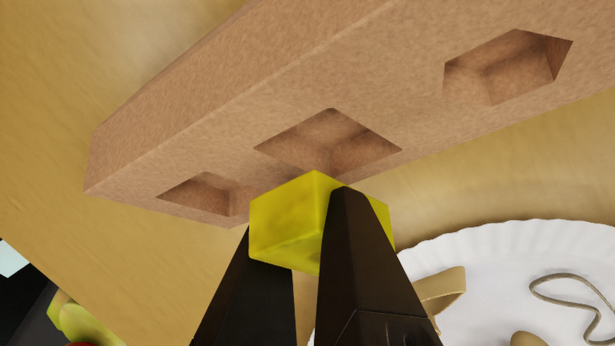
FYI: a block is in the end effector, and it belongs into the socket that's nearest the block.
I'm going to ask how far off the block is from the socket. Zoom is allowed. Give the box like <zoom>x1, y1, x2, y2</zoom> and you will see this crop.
<zoom>180, 30, 470, 320</zoom>
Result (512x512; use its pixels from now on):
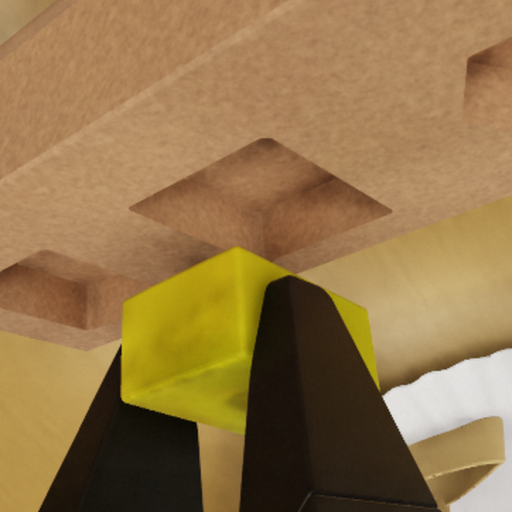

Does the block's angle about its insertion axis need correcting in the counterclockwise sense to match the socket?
No.

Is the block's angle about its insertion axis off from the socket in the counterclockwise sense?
Yes.

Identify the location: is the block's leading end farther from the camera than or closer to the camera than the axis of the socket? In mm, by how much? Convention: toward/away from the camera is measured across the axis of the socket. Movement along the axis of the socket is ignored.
10.2 mm farther

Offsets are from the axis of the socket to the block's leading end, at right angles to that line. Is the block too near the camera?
No

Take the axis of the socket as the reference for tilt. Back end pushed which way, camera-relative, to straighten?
Away from the camera.

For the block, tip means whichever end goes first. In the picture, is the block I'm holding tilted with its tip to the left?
No

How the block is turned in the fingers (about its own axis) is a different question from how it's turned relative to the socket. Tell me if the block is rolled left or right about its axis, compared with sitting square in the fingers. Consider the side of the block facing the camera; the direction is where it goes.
left
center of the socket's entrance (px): [263, 209]
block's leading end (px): [246, 302]
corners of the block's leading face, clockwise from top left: [118, 298], [237, 240], [371, 307], [253, 349]
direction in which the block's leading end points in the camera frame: [0.01, -0.88, 0.48]
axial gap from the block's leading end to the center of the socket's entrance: 11.8 mm
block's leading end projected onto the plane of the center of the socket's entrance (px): [241, 238]
